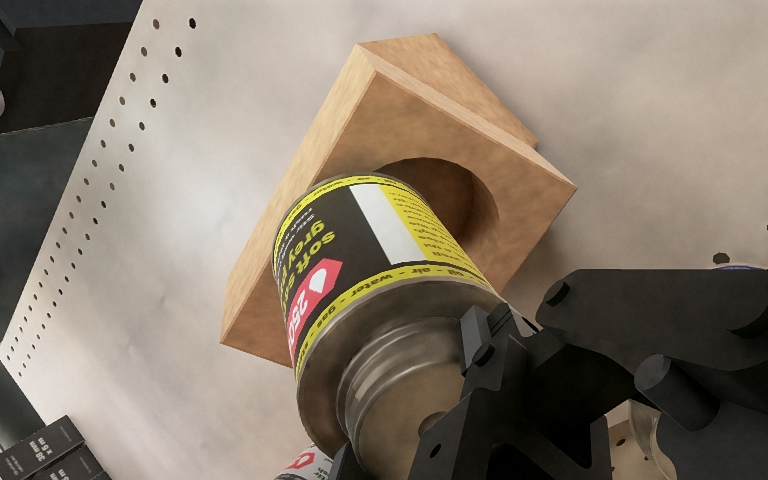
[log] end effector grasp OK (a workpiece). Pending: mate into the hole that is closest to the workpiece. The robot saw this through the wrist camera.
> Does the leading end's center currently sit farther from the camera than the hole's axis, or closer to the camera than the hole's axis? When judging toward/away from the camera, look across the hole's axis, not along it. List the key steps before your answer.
Leading end at x=357, y=251, hole at x=416, y=240
Gap along the axis ≈ 6.0 mm
Pushed straight in, it lands at x=355, y=244
Its miss has a component of 16.5 px closer to the camera
Scale that way ≈ 2.2 px/mm
Offset = 16.5 / 2.2 = 7.5 mm
Answer: closer
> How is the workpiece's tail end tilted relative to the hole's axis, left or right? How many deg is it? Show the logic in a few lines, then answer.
Leading end at x=357, y=251
50 mm back along its center line: x=390, y=323
If it were straight, that would be at x=377, y=327
The difference has a component of 13.4 px right
At about 3.19 px/mm, that's 13.4 / 3.19 = 4.2 mm
Its tail end leans asin(4.2 / 50) = 5° that way, so its leading end points left
Answer: right, 5°
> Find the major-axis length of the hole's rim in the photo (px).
174 px
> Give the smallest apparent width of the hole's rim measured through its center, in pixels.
150 px
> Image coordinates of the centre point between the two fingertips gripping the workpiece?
x=434, y=411
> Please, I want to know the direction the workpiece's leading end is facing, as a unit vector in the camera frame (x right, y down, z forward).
[-0.25, -0.44, 0.87]
